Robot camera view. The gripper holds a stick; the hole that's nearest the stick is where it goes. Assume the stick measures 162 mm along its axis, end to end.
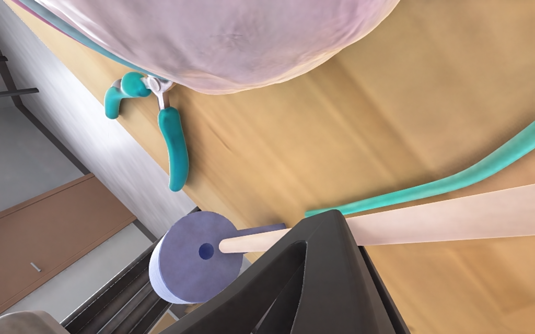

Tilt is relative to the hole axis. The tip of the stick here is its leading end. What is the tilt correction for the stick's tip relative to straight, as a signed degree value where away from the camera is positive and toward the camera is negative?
-2°
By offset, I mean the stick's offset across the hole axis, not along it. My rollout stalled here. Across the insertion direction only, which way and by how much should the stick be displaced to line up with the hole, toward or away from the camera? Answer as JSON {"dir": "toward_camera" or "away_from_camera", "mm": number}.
{"dir": "toward_camera", "mm": 6.3}
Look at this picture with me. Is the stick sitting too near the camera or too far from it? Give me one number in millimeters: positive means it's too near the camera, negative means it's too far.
-6.3 mm
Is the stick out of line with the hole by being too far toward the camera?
No
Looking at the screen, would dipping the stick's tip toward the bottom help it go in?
Yes
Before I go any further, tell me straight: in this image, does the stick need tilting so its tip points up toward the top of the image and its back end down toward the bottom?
No
